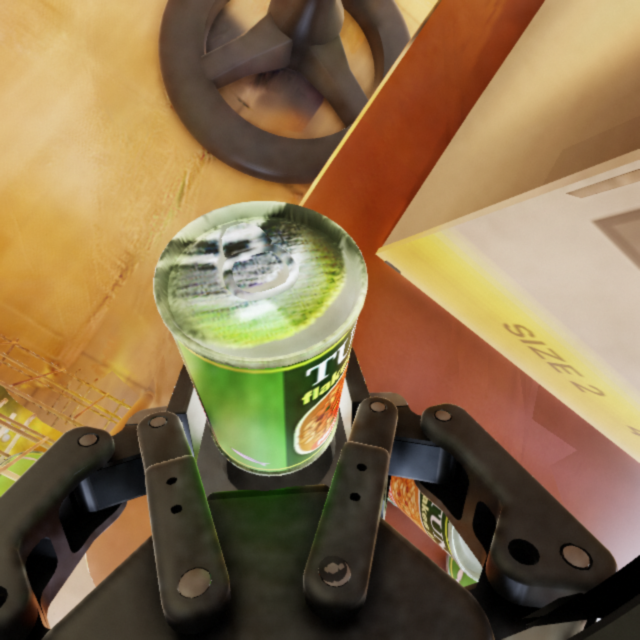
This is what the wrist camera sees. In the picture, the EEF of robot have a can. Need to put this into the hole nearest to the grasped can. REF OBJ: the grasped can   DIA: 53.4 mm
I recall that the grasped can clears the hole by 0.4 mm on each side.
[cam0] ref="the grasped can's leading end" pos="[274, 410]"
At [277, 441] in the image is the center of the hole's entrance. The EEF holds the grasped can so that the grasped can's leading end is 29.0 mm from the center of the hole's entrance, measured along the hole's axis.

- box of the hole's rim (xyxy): [218, 388, 335, 502]
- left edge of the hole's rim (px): [218, 451]
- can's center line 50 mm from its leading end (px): [269, 348]
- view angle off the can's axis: 23°
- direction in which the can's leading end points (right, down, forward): [-0.05, 0.57, 0.82]
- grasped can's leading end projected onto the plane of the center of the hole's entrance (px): [277, 435]
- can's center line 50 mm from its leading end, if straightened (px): [266, 348]
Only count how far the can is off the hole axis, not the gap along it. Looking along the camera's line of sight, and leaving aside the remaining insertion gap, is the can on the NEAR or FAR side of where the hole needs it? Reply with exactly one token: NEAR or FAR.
FAR
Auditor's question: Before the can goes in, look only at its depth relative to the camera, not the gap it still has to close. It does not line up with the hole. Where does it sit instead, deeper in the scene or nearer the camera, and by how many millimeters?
Deeper in the scene, 3 mm
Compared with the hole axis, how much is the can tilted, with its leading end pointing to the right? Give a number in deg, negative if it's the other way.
-1
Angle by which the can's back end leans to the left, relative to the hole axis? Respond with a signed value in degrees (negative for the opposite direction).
-1
